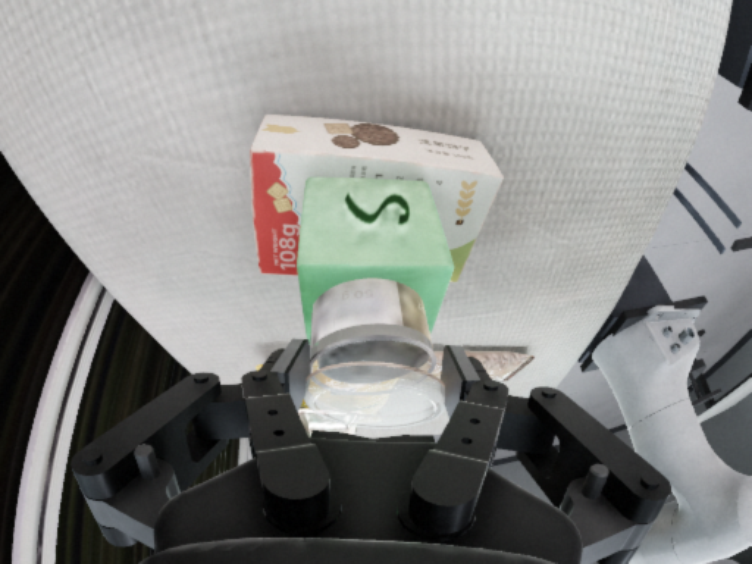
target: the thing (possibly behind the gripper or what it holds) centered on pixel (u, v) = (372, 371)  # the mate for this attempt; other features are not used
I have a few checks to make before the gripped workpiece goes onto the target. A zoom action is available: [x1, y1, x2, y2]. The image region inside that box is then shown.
[240, 270, 470, 500]
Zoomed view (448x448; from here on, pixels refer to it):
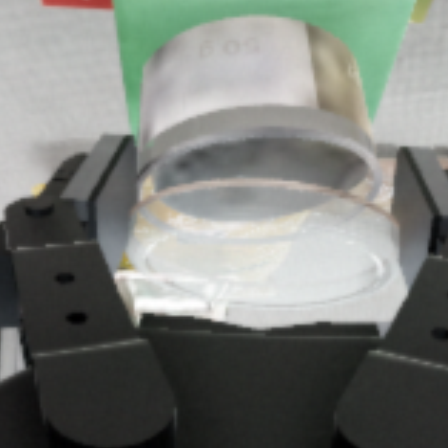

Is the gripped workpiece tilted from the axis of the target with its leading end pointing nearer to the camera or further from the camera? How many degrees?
1° nearer

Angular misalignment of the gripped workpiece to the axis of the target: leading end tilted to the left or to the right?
Right
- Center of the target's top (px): (258,198)
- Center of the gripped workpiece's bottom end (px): (264,240)
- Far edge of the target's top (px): (263,246)
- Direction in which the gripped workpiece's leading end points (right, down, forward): [0.05, -0.77, 0.63]
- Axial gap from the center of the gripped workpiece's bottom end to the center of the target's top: 10.7 mm
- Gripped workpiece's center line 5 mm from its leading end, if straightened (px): (266,260)
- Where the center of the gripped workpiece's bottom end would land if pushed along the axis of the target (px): (261,198)
